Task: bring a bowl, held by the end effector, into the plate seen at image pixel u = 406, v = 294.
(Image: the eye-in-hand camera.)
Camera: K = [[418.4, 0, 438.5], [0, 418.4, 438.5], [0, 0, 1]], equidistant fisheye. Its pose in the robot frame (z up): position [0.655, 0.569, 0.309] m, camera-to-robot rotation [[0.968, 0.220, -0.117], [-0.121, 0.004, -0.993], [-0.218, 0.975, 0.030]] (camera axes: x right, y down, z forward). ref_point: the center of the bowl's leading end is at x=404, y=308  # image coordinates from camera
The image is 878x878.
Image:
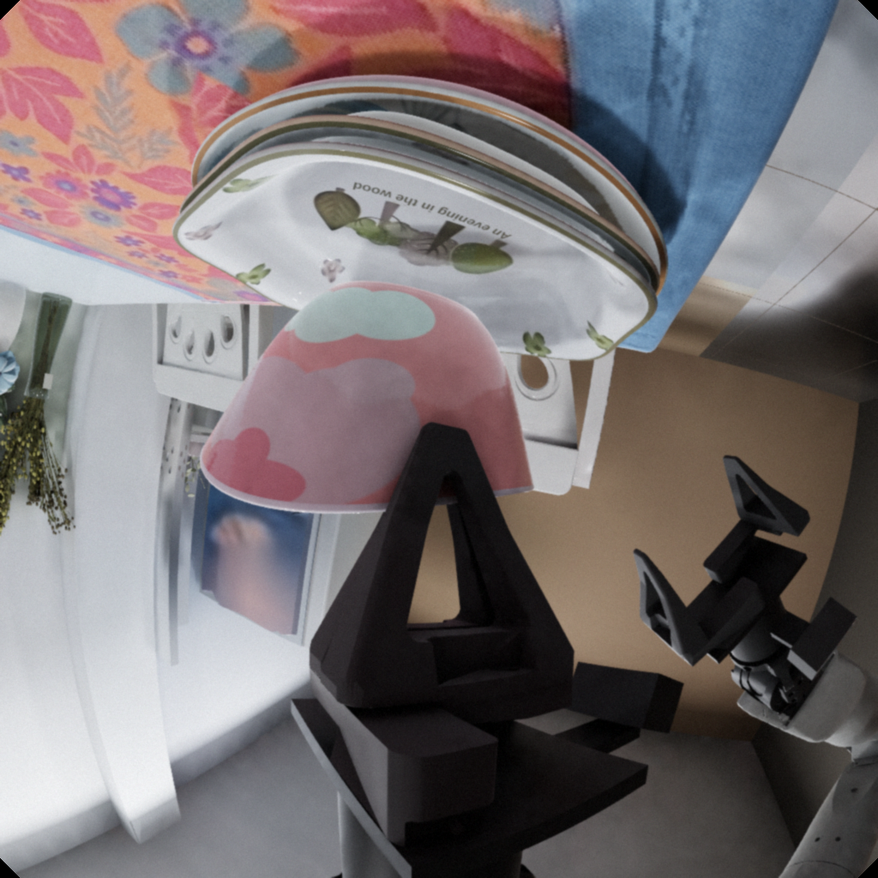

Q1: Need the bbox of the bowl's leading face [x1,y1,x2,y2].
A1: [328, 280, 481, 331]
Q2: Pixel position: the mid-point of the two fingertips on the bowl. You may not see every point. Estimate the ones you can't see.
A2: x=444, y=430
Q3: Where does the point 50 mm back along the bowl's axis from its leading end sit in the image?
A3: x=380, y=417
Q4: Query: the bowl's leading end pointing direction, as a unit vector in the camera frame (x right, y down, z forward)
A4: [0.20, -0.98, -0.03]
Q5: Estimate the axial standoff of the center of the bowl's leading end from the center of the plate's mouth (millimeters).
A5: 3.6 mm
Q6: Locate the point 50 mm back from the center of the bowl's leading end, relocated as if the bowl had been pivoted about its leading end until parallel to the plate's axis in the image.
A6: x=378, y=416
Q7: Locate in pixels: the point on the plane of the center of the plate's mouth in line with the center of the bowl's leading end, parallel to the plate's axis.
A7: x=406, y=301
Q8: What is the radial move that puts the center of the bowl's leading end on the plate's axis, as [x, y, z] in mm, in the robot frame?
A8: [2.6, 11.0, 0.0]
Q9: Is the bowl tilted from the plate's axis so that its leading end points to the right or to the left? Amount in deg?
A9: left, 1°
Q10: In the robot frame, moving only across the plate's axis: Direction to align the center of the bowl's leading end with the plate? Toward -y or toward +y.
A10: +y
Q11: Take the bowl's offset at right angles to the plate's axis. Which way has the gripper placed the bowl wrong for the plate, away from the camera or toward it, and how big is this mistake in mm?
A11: Away from the camera, 11.3 mm.
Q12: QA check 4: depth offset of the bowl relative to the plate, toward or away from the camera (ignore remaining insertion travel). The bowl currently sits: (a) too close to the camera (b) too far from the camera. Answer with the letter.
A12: b
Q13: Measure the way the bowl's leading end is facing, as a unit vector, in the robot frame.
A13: [-0.01, 0.00, -1.00]
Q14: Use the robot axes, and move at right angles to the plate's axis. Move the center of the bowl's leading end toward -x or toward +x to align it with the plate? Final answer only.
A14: +x
